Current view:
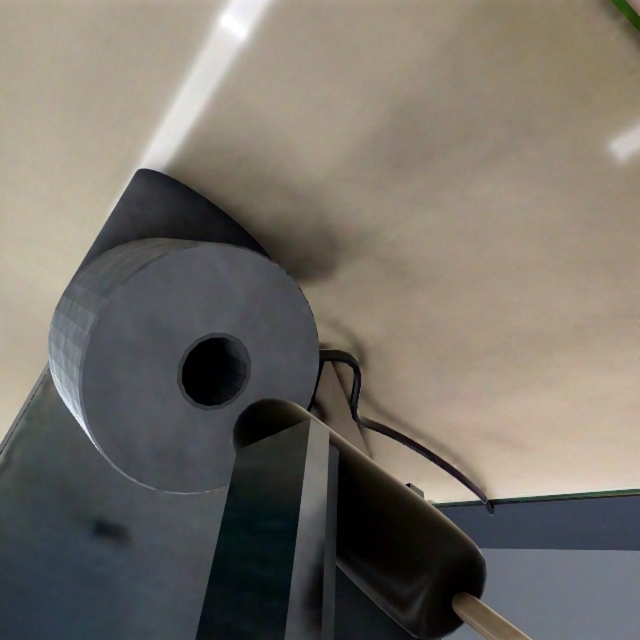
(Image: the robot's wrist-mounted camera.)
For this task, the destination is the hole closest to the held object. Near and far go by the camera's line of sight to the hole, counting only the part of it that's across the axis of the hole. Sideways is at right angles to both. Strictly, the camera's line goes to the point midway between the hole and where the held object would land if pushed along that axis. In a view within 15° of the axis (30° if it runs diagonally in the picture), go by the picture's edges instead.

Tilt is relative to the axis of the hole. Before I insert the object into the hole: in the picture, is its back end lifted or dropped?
Dropped
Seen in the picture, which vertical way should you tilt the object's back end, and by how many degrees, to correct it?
Up, 5°
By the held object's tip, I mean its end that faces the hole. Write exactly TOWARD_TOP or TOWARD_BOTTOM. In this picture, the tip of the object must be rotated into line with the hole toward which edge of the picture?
TOWARD_BOTTOM
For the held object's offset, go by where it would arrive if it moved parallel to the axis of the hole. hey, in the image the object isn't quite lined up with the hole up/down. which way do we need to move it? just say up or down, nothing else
up
